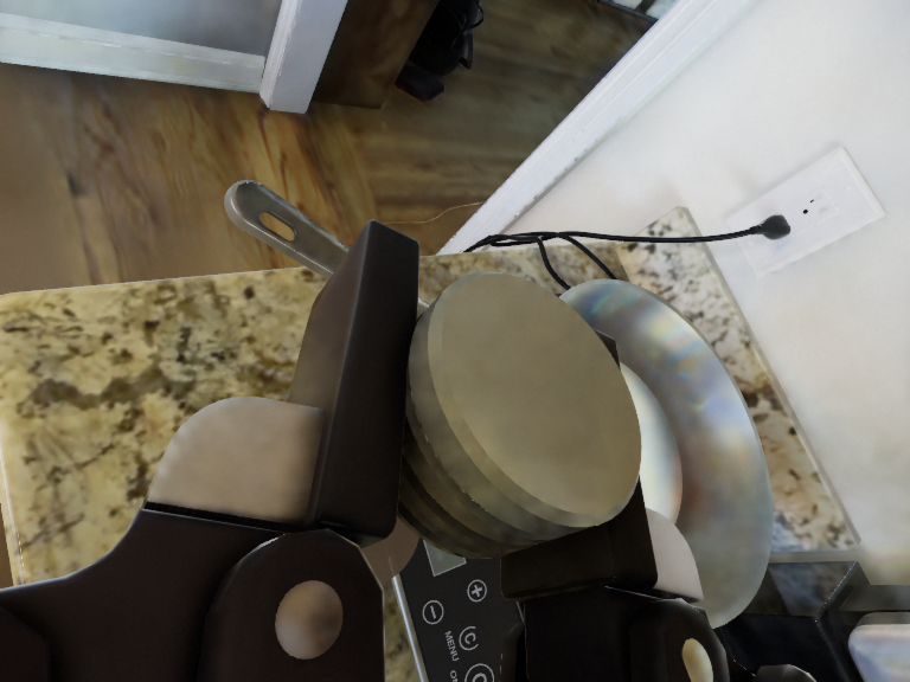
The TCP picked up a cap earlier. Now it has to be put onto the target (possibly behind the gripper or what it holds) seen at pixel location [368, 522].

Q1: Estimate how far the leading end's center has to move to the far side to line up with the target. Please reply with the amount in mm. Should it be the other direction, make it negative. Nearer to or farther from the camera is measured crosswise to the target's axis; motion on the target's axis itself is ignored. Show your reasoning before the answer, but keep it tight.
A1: Leading end at [464, 435], target at [368, 522]
Gap along the axis ≈ 50.3 mm
Pushed straight on, it lands at [341, 486]
Its miss has a component of 18.6 px to the near side
Scale that way ≈ 4.55 px/mm
Offset = 18.6 / 4.55 = 4.1 mm
=> +4.1
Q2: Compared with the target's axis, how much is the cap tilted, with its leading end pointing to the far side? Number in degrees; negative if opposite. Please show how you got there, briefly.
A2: Leading end at [464, 435]
10 mm back along its center line: [511, 405]
If it were straight, that would be at [508, 417]
The difference has a component of 7.5 px to the far side
At about 6.44 px/mm, that's 7.5 / 6.44 = 1.2 mm
Its rear end leans asin(1.2 / 10) = 7° that way, so its leading end points to the near side
=> -7
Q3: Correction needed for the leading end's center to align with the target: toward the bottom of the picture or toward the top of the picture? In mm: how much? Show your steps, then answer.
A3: Leading end at [464, 435], target at [368, 522]
Gap along the axis ≈ 50.3 mm
Pushed straight on, it lands at [341, 486]
Its miss has a component of 42.2 px toward the top of the picture
Scale that way ≈ 4.84 px/mm
Offset = 42.2 / 4.84 = 8.7 mm
=> Down, 8.7 mm
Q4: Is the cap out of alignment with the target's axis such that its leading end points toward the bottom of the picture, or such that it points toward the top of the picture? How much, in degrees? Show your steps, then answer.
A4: Leading end at [464, 435]
10 mm back along its center line: [511, 405]
If it were straight, that would be at [508, 417]
The difference has a component of 10.8 px toward the top of the picture
At about 8.46 px/mm, that's 10.8 / 8.46 = 1.3 mm
Its rear end leans asin(1.3 / 10) = 7° that way, so its leading end points toward the bottom of the picture
=> Down, 7°
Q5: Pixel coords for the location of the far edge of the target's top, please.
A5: [418, 505]
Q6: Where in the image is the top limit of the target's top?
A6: [354, 464]
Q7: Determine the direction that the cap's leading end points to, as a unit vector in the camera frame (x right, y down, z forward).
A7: [-0.56, 0.49, 0.67]
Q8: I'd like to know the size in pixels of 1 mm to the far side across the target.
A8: 4.5
